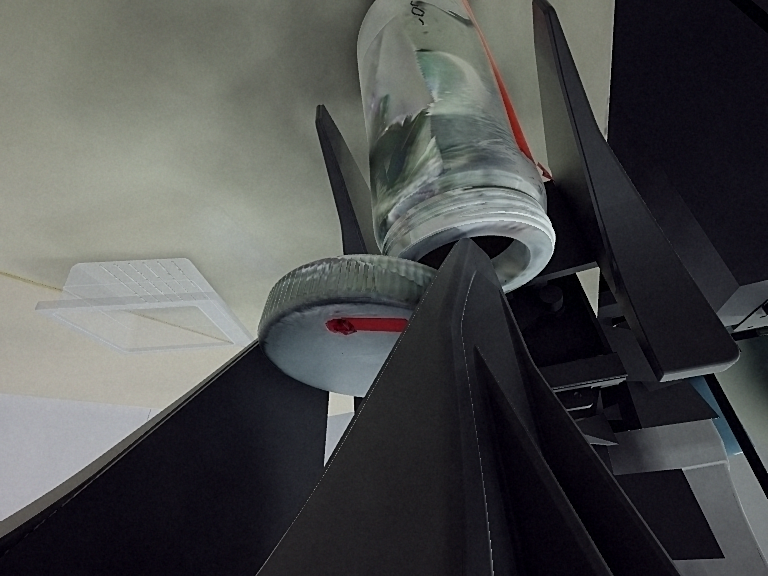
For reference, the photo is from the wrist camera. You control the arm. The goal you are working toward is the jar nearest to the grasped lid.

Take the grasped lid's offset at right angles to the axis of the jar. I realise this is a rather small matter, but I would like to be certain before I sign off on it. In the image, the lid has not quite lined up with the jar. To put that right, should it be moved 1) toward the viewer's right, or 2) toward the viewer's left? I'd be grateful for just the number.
1
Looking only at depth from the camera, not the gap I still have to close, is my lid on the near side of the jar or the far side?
It's on the near side.
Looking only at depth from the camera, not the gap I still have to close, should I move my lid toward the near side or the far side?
Toward the far side.
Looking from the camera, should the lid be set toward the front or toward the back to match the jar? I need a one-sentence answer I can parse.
It should be set toward the back.
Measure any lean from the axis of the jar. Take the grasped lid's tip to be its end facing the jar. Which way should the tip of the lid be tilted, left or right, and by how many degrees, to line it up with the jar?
Left, 6.8 degrees
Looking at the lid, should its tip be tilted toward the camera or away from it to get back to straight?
toward
